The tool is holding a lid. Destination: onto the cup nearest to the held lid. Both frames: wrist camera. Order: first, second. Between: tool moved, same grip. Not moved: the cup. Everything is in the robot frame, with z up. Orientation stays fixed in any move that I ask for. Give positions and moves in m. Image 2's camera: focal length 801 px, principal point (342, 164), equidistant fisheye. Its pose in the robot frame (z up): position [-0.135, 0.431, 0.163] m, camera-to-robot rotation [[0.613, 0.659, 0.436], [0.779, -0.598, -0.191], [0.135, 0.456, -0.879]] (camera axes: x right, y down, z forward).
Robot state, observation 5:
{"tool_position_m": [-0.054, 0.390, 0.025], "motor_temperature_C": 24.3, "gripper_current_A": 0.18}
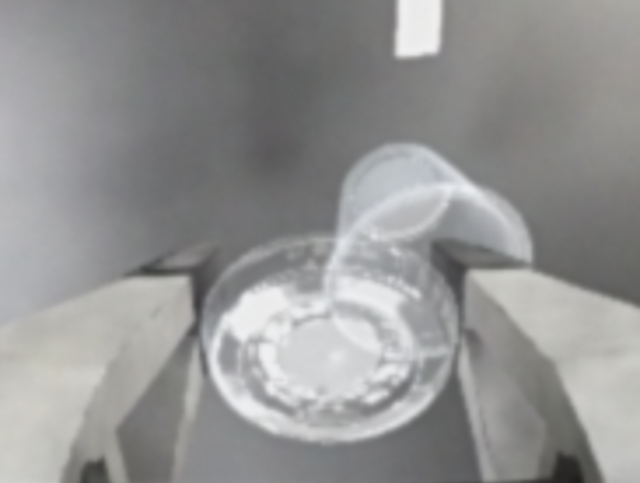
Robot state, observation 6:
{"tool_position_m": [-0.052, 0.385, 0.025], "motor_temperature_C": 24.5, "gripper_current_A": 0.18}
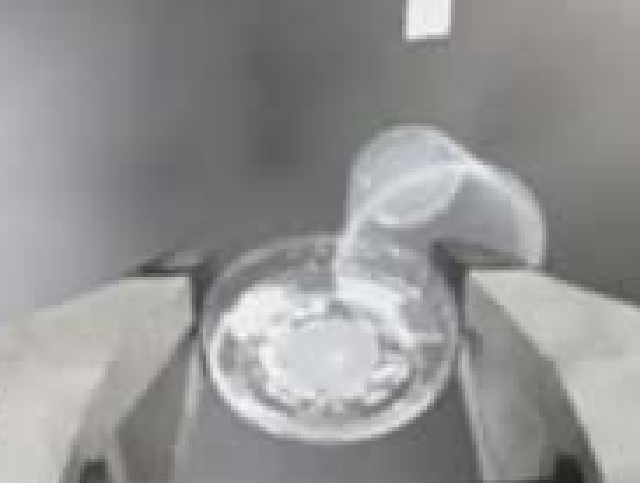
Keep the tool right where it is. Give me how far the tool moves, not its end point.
[0.000, 0.000, 0.000]
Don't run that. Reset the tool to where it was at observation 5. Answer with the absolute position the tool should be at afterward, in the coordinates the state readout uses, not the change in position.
[-0.054, 0.390, 0.025]
